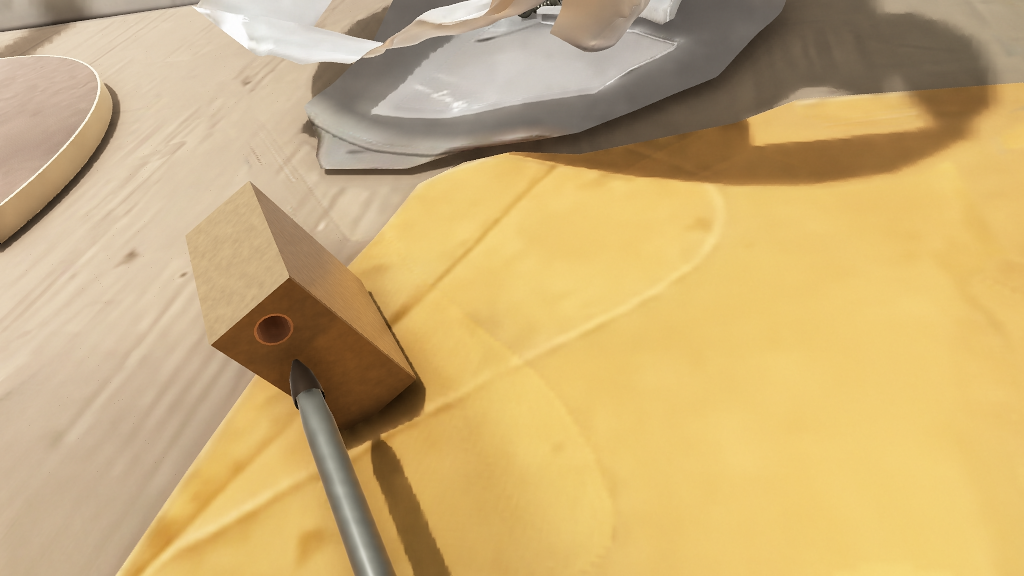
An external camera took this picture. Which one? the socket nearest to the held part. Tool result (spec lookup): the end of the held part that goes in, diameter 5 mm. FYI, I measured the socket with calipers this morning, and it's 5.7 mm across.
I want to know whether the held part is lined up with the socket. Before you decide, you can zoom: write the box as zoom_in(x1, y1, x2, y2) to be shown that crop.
zoom_in(200, 310, 410, 520)
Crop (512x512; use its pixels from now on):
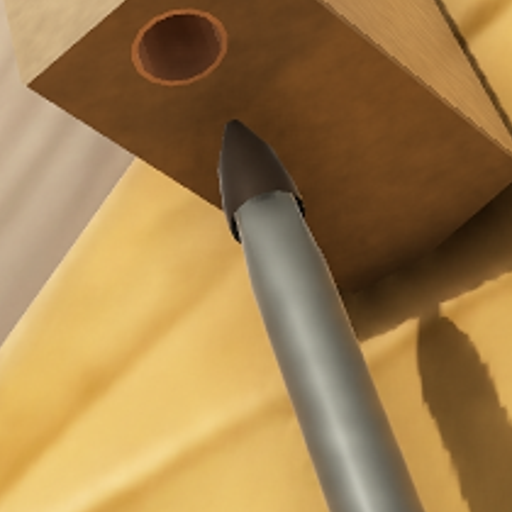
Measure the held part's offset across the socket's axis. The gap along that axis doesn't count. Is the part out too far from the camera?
Yes
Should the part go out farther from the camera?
No
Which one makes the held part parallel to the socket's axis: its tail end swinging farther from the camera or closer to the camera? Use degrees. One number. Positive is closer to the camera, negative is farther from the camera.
2.8
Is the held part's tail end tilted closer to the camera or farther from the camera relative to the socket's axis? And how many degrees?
Farther, 2.8°
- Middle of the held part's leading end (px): (233,126)
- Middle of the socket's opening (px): (180,47)
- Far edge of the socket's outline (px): (191,78)
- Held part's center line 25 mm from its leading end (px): (328,380)
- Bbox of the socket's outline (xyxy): [137, 13, 222, 80]
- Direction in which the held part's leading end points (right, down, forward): [-0.46, -0.55, 0.70]
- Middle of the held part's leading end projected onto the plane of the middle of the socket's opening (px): (228,113)
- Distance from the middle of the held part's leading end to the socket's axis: 7 mm
